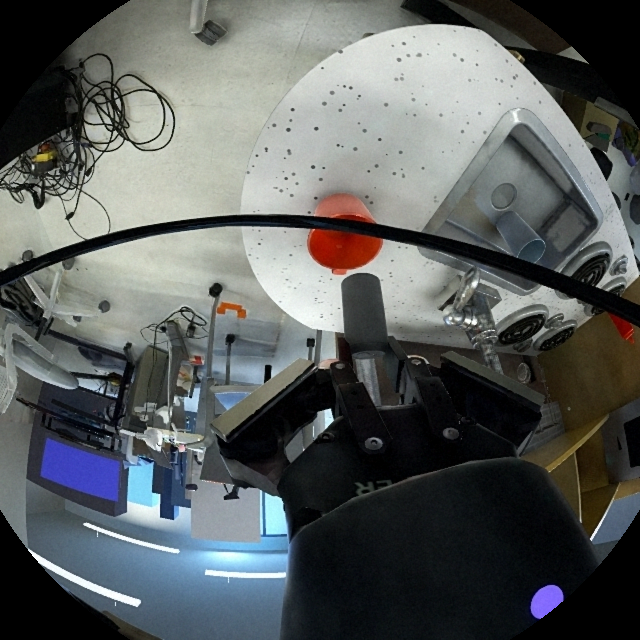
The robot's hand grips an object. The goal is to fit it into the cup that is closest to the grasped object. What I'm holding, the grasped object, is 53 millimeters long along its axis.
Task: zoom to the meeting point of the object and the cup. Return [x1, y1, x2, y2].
[260, 160, 500, 400]
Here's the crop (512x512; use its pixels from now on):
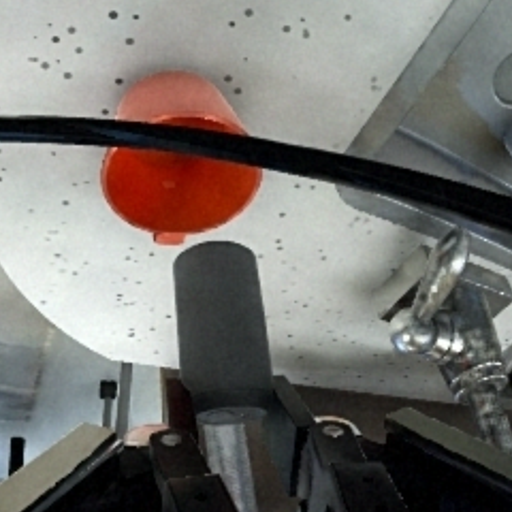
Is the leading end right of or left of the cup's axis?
right
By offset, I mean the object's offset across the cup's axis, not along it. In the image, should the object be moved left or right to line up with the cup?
Left
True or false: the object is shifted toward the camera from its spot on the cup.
False
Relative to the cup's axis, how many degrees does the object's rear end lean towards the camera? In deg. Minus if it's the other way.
-10.4
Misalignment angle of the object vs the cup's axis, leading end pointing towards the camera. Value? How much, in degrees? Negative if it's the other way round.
10.4
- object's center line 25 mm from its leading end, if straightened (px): (224, 321)
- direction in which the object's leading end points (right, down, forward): [-0.03, -0.92, 0.38]
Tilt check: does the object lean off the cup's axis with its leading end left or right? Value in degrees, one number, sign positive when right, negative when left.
2.6
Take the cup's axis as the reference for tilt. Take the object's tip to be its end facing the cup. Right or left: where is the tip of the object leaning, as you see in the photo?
right
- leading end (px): (214, 259)
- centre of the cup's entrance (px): (182, 180)
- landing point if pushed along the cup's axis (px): (203, 201)
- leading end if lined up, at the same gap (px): (191, 238)
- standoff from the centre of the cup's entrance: 28.9 mm
